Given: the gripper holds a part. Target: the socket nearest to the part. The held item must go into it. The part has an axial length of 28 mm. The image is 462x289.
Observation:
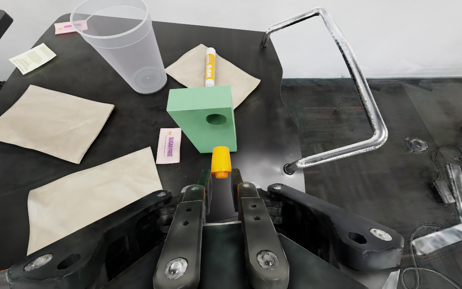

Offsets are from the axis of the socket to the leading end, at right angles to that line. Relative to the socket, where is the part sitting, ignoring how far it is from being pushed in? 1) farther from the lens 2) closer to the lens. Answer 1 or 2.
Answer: 1
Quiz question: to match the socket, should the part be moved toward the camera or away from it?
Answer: Toward it
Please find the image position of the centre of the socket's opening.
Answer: [216, 119]
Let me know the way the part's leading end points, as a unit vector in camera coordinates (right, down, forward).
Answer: [-0.04, -0.93, 0.36]
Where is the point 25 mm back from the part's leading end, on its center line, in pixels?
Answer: [221, 174]
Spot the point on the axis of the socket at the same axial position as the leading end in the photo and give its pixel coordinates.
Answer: [216, 147]
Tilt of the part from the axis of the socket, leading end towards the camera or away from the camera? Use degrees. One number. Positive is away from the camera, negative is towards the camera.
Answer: -1
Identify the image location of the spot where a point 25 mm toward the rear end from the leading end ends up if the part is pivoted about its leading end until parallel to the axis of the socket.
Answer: [220, 174]
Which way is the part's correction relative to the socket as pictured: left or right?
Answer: Left
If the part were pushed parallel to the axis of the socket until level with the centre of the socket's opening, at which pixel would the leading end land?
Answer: [220, 121]
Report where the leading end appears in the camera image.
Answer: [220, 148]
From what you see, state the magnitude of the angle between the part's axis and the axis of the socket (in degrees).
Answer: 2°
